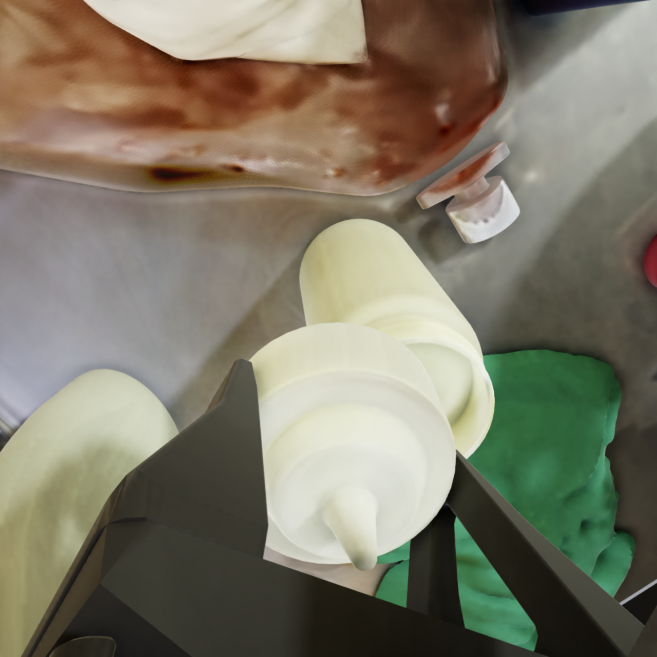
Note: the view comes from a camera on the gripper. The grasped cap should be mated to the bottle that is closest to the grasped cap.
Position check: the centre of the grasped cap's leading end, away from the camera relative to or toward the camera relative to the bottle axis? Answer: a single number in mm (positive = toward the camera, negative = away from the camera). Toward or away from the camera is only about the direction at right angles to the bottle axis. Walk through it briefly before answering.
Leading end at (331, 419), bottle at (416, 411)
Gap along the axis ≈ 32.1 mm
Pushed straight on, it lands at (322, 368)
Its miss has a component of 70.3 px toward the camera
Scale that way ≈ 2.96 px/mm
Offset = 70.3 / 2.96 = 23.8 mm
Answer: 23.8
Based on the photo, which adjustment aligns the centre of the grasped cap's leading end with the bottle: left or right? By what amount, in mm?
right, 23.1 mm
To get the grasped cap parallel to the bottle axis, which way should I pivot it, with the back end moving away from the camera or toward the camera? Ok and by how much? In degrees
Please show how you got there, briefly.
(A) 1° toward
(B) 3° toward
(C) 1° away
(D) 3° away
Leading end at (331, 419)
50 mm back along its center line: (357, 555)
If it were straight, that would be at (355, 543)
The difference has a component of 12.3 px away from the camera
At about 4.31 px/mm, that's 12.3 / 4.31 = 2.9 mm
Its back end leans asin(2.9 / 50) = 3° that way, so its leading end points toward the camera
Answer: B
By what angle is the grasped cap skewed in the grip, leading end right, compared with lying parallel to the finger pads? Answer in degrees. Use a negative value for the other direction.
0
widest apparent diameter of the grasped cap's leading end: 212 px
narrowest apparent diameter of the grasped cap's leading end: 181 px
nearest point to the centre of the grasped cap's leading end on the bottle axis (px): (440, 467)
